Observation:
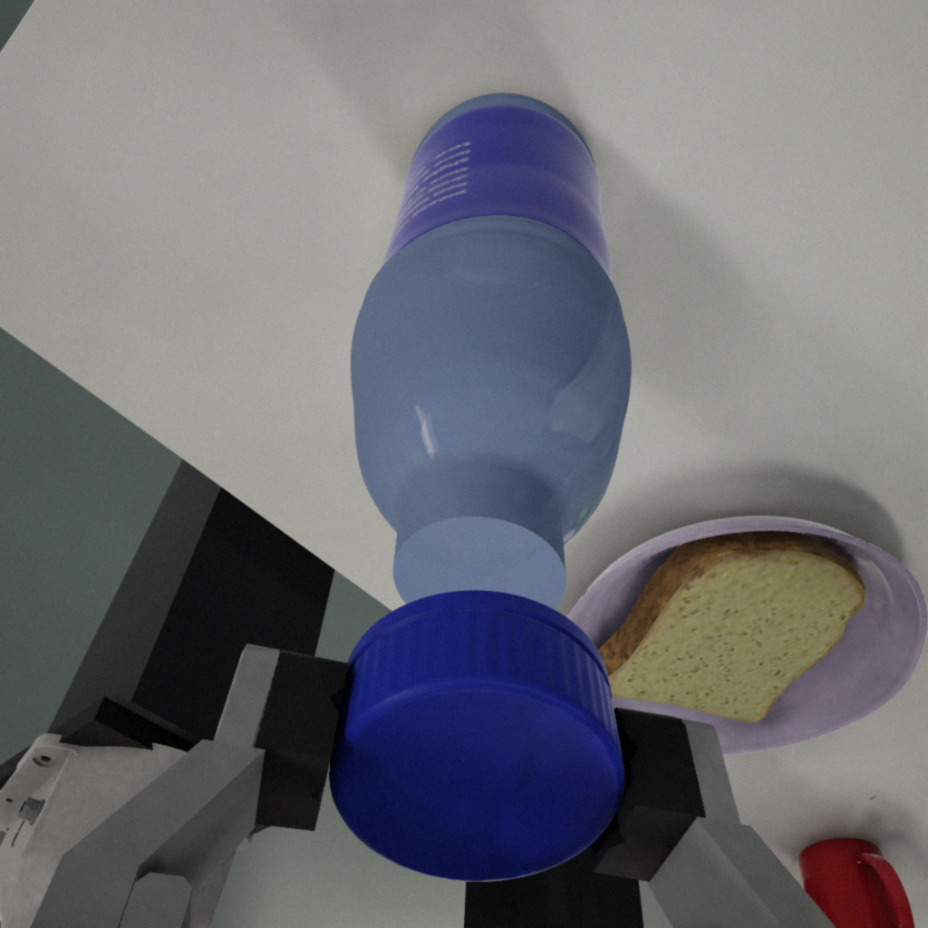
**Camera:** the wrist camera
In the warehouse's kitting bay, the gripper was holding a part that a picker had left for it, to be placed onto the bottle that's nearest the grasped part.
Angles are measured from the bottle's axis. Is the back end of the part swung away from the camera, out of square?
No

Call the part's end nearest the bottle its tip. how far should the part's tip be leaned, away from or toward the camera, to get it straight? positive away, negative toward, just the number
-11.9°

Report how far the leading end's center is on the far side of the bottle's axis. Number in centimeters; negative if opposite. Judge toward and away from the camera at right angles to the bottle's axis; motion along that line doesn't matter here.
-1.36

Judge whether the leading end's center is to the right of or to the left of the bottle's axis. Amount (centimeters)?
0.03 cm right

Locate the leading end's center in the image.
(475, 695)

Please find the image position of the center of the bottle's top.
(478, 581)

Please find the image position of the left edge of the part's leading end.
(342, 691)

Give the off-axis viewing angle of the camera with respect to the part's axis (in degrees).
43.9

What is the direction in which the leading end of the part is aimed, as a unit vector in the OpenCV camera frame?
[0.01, -0.47, 0.88]

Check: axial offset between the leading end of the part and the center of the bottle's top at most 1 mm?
no

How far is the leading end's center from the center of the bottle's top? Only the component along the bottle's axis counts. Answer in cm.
3.54 cm

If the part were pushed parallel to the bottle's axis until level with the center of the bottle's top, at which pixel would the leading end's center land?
(482, 531)
